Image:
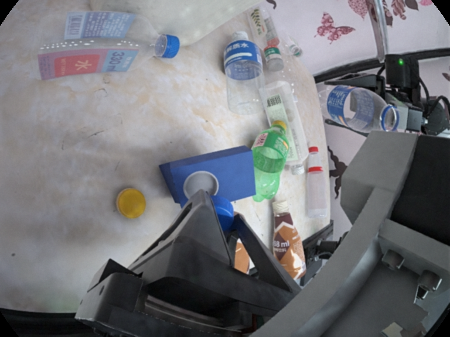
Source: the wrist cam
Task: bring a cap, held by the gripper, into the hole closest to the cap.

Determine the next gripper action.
Tilt the cap's rear end 17° right and 3° towards the camera, pivoting on its leading end. Shift the cap 3.7 mm left and 4.2 mm towards the camera. Then slide it straight in.

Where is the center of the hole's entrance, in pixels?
(201, 187)

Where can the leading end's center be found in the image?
(214, 210)

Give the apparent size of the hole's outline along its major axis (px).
33

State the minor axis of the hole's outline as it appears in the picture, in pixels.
29

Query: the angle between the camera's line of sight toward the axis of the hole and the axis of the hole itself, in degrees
27

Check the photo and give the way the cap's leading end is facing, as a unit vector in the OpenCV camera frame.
[0.01, -0.47, 0.88]

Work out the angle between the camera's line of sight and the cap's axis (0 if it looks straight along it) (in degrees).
41

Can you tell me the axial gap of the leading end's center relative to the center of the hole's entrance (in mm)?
35.4

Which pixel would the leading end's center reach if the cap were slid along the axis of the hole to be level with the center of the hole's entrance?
(206, 190)
